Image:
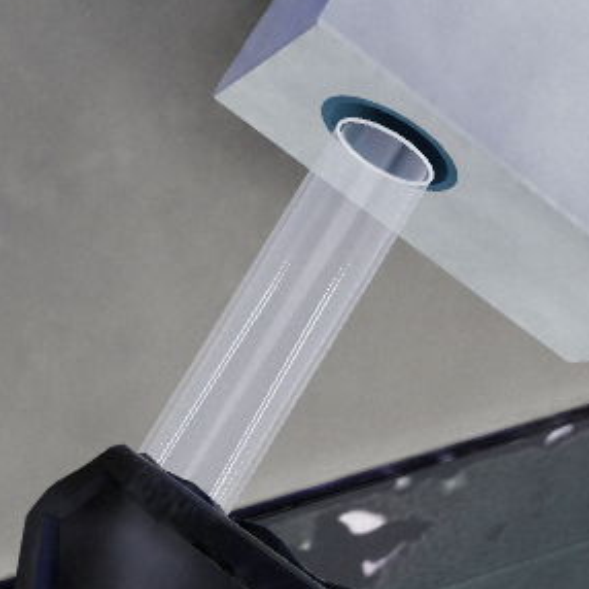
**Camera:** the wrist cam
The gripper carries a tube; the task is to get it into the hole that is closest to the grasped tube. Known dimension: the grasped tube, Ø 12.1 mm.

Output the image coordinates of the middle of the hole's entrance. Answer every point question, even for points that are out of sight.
(388, 144)
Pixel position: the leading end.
(385, 151)
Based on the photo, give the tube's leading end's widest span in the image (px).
110 px
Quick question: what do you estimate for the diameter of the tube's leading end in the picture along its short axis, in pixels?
41 px
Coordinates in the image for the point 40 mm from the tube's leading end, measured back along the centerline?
(198, 457)
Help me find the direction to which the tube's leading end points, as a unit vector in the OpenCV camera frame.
[0.52, -0.84, 0.16]
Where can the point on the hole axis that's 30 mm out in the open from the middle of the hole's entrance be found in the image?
(253, 363)
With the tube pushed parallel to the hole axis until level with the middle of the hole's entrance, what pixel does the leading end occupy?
(397, 130)
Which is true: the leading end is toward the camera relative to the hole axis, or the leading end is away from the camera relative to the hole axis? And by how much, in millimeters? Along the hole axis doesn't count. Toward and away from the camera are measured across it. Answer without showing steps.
toward, 5 mm
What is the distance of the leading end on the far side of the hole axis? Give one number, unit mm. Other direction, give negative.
-5
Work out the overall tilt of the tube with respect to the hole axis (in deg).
1°
